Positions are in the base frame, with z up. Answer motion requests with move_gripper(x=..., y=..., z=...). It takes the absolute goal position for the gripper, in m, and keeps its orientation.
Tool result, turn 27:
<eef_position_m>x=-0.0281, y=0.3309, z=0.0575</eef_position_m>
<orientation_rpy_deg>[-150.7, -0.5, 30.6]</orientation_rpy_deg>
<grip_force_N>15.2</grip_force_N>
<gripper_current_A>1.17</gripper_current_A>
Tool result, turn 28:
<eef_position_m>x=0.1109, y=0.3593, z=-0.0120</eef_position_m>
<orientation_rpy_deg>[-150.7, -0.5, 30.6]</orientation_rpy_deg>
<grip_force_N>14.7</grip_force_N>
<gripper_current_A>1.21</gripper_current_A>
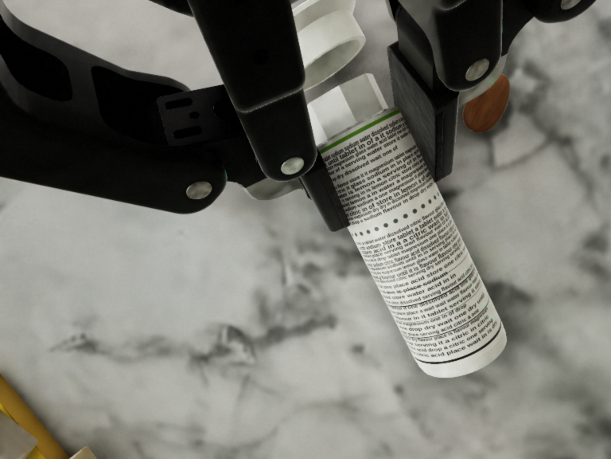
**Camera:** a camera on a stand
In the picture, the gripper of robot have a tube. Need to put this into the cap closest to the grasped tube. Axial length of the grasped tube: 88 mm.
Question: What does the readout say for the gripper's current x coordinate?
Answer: 0.1109 m
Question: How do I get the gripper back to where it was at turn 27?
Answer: move_gripper(x=-0.0281, y=0.3309, z=0.0575)
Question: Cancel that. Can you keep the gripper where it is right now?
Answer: move_gripper(x=0.1109, y=0.3593, z=-0.0120)
